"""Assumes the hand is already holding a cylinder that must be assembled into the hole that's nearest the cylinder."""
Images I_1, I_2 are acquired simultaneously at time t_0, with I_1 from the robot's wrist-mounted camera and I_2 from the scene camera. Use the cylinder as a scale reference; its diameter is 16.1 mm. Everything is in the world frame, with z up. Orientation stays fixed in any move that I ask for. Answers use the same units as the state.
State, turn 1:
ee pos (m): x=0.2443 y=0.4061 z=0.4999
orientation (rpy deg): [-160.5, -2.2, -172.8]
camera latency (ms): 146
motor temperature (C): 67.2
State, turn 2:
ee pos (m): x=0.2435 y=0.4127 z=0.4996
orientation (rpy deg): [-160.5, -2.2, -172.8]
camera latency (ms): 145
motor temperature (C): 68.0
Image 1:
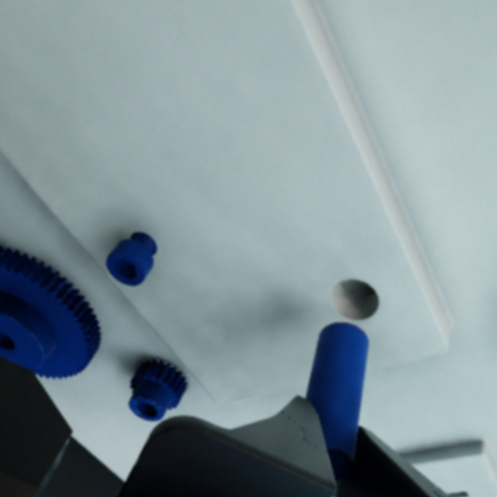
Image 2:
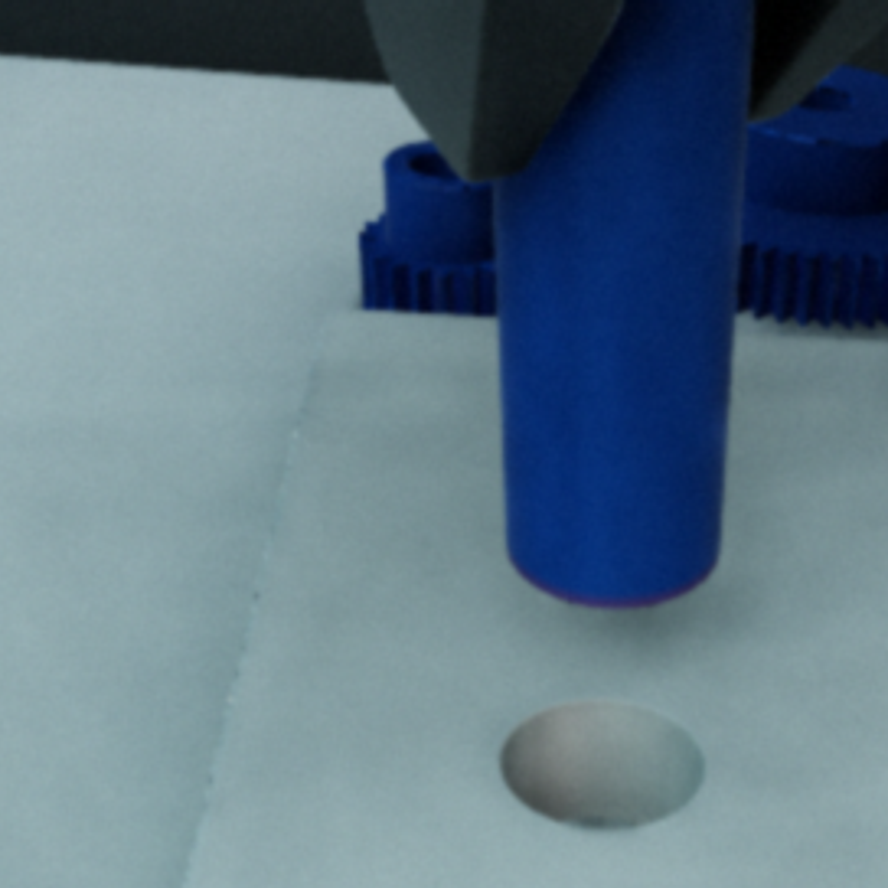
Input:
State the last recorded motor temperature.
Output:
68.0 C

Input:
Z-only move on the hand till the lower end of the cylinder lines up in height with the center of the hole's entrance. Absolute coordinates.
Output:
x=0.2435 y=0.4127 z=0.4784
